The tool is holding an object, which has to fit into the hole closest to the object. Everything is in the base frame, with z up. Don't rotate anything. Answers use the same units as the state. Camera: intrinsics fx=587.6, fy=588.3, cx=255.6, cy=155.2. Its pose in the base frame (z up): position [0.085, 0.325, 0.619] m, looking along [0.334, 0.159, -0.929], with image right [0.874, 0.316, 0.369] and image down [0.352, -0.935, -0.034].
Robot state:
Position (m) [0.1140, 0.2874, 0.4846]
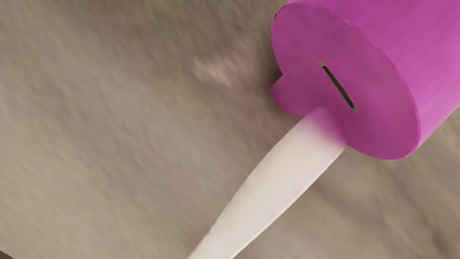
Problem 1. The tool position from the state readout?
[0.1140, 0.2874, 0.4846]

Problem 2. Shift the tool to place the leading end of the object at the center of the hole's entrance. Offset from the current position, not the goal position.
[-0.0024, 0.0097, -0.0019]
